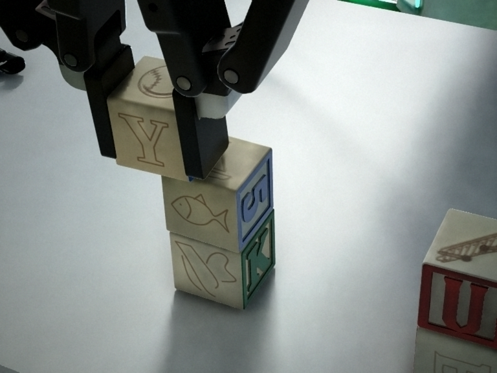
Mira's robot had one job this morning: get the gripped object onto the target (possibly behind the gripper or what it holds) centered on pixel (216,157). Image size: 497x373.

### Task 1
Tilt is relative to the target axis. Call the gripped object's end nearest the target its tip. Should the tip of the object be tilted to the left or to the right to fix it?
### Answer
The tip should be tilted to the left.
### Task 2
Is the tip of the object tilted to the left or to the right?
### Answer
The tip is tilted to the right.
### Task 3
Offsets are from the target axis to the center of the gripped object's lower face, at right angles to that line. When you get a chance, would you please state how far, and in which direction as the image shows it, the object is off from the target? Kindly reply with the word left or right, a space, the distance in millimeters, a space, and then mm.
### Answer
left 16 mm
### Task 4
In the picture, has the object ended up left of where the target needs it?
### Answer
Yes
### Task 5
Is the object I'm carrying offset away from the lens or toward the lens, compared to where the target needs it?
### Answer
It's offset away from the lens.
